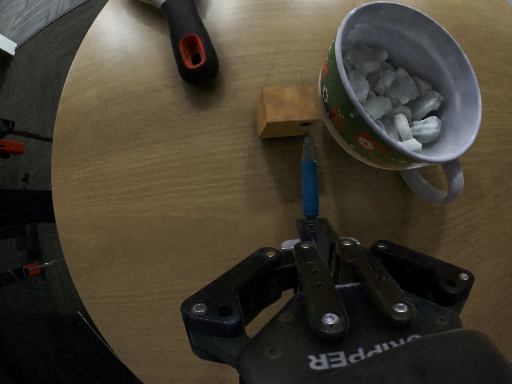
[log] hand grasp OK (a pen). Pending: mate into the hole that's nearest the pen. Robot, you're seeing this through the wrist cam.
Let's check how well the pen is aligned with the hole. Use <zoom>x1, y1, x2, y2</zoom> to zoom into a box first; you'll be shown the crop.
<zoom>260, 100, 360, 200</zoom>
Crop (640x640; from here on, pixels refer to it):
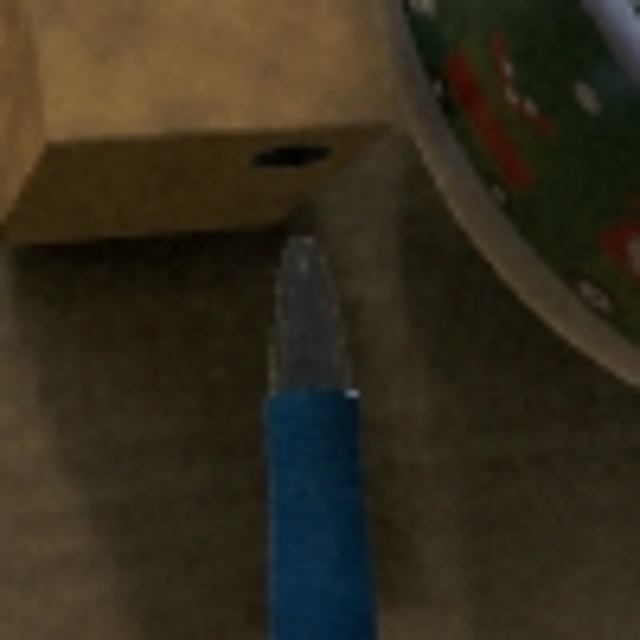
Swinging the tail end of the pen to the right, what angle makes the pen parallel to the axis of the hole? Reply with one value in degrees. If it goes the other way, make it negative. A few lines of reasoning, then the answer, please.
Leading end at x=302, y=242
30 mm back along its center line: x=315, y=517
If it were straight, that would be at x=341, y=516
The difference has a component of 25.8 px to the left
At about 9.31 px/mm, that's 25.8 / 9.31 = 2.8 mm
Its tail end leans asin(2.8 / 30) = 5° that way, so its leading end points to the right
=> 5
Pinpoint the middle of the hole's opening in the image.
x=291, y=156
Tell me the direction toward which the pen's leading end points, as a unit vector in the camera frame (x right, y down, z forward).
[-0.02, -1.00, 0.03]
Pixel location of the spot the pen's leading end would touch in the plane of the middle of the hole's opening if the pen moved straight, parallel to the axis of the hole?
x=285, y=140
